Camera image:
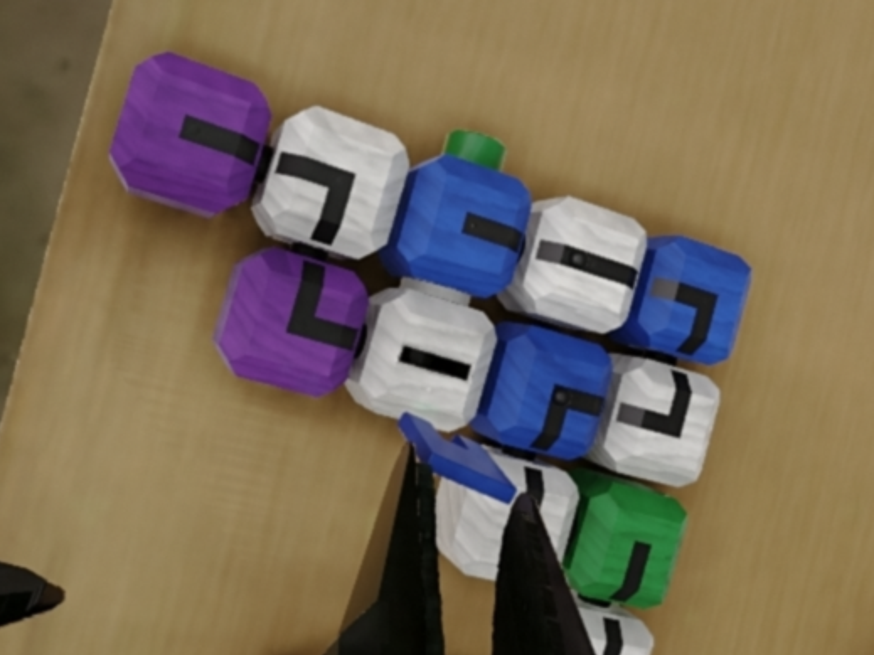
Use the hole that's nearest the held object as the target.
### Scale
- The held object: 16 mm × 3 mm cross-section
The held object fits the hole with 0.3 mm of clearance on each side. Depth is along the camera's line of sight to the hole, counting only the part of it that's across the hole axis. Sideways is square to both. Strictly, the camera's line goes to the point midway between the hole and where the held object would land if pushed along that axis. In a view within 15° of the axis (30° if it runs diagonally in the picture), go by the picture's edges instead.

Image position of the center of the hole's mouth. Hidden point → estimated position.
(436, 363)
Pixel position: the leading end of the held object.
(435, 429)
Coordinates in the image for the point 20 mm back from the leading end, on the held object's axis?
(468, 474)
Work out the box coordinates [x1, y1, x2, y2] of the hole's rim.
[400, 345, 472, 379]
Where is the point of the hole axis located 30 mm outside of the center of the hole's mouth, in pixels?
(484, 378)
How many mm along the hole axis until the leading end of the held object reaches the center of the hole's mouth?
43 mm
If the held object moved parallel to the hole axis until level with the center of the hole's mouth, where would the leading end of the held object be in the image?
(375, 398)
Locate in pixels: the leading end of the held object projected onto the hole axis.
(509, 386)
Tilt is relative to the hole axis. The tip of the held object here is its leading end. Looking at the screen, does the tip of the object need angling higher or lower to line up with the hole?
Lower
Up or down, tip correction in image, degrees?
Down 11°
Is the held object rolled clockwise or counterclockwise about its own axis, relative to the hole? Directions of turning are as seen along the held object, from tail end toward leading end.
Clockwise
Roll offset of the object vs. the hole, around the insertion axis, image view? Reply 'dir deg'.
cw 9
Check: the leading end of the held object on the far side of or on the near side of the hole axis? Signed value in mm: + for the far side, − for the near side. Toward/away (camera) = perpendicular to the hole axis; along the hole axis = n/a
-10
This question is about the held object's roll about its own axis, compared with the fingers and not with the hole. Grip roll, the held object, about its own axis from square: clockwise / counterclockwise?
Clockwise
